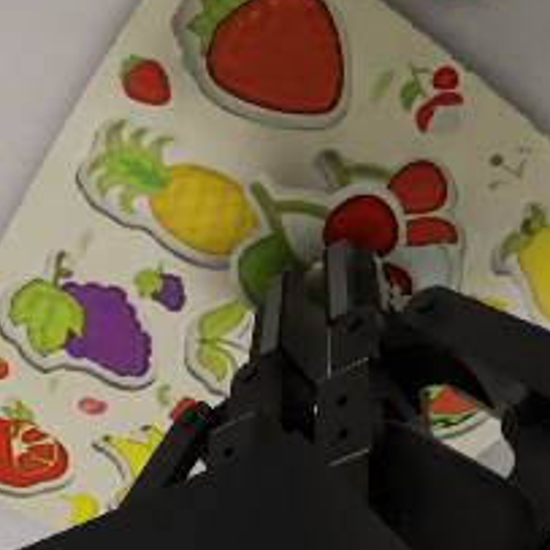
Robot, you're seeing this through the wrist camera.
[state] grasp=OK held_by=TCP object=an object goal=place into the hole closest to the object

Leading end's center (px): (326, 276)
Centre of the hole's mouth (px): (385, 238)
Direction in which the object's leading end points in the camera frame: [0.00, -0.55, 0.84]
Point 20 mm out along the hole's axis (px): (390, 270)
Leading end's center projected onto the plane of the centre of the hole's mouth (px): (324, 218)
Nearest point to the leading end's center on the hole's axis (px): (394, 297)
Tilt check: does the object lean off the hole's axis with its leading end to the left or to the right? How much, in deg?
2° right
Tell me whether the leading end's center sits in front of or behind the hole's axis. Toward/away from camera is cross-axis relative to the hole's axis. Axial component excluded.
In front
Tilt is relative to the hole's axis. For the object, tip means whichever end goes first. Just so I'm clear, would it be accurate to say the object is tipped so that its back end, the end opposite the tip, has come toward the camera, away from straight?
Yes
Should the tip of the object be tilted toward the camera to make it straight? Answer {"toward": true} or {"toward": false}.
{"toward": true}
